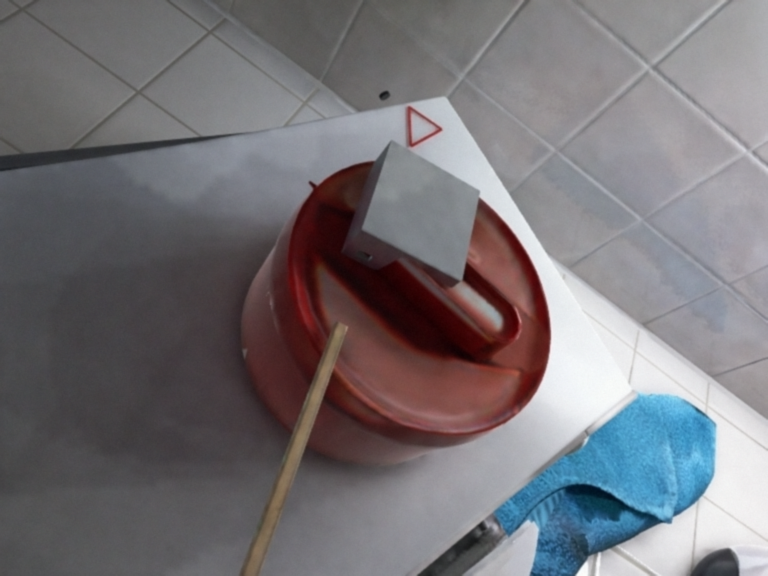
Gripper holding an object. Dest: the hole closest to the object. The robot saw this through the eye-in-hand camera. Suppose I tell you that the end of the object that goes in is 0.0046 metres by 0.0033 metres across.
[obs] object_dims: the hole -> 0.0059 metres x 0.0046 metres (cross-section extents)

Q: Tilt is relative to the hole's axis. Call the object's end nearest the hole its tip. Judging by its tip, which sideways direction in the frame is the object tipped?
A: Right
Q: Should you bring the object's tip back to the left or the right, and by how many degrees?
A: The left, 1.5°
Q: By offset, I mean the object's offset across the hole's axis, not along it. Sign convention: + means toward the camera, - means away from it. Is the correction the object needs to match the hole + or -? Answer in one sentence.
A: The correction is -.
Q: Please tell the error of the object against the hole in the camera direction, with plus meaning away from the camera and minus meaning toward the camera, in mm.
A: -1.8 mm
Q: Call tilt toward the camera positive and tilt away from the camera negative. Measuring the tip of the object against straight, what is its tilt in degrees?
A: -5.5°
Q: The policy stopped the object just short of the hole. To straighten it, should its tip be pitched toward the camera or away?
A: Its tip should be pitched toward the camera.
